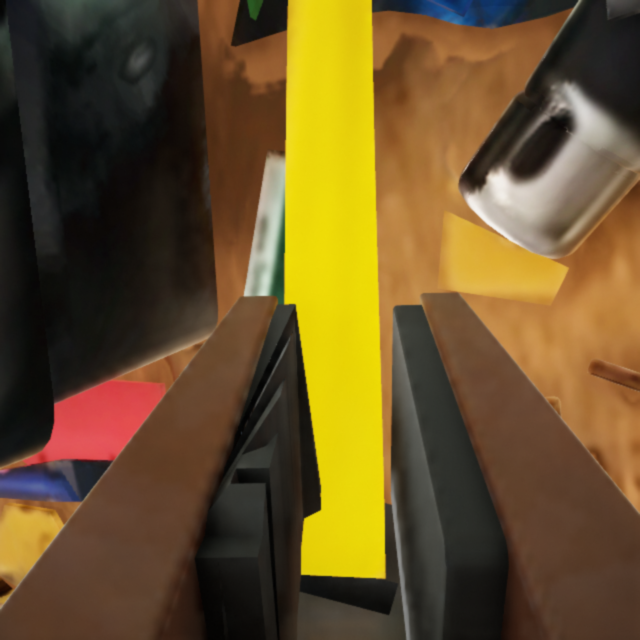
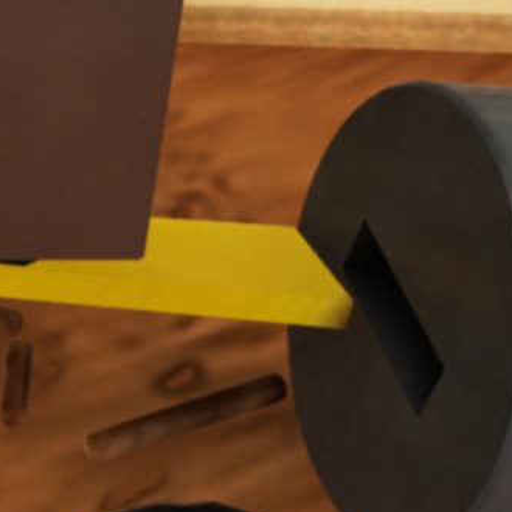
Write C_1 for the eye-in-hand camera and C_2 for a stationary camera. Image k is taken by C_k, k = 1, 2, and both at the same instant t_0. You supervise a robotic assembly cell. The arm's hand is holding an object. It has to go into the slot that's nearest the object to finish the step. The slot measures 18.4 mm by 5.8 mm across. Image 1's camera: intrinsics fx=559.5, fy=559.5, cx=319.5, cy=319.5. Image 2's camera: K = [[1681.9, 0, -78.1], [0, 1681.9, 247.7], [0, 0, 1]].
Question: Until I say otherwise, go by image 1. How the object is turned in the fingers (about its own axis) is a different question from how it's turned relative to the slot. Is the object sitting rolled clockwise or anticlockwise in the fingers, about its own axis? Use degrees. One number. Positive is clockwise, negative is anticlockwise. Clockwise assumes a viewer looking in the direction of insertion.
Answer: +1
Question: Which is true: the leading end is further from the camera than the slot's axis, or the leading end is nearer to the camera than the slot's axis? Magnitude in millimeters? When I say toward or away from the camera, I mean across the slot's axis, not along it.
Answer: 3 mm nearer
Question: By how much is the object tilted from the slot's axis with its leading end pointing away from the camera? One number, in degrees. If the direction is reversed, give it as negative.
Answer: +1
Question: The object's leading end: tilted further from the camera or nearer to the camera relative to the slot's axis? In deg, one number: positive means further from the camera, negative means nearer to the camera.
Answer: +1
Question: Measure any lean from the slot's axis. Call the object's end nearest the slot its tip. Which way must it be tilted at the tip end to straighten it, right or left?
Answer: right
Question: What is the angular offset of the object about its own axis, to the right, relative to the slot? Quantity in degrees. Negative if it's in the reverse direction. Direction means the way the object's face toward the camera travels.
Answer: +18
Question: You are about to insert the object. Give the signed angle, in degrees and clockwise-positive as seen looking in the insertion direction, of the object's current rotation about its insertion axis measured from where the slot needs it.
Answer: -18°
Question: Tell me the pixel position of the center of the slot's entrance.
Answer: [337, 584]
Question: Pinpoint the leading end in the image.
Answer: [333, 569]
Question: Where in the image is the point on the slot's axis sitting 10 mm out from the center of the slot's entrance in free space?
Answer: [331, 538]
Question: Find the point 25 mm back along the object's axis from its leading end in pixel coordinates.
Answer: [333, 431]
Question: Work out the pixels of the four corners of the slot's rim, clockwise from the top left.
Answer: [291, 557], [398, 583], [389, 615], [277, 585]
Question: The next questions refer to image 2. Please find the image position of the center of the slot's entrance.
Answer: [390, 315]
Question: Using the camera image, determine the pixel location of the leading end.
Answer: [319, 275]
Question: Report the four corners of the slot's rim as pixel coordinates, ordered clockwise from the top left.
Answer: [364, 218], [444, 368], [417, 418], [342, 267]
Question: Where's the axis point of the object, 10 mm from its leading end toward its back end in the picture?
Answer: [203, 266]
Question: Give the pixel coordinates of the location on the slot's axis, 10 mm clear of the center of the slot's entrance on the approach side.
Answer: [281, 312]
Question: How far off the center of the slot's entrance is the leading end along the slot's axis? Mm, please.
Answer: 7 mm
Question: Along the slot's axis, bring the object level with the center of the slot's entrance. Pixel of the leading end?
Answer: [398, 278]
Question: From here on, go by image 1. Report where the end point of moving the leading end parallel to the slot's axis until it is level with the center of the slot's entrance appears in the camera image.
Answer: [337, 603]
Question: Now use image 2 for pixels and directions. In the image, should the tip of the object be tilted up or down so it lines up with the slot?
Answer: up
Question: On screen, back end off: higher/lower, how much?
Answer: Higher, 2°
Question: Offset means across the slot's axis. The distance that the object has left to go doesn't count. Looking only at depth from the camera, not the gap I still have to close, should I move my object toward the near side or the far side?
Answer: Toward the far side.
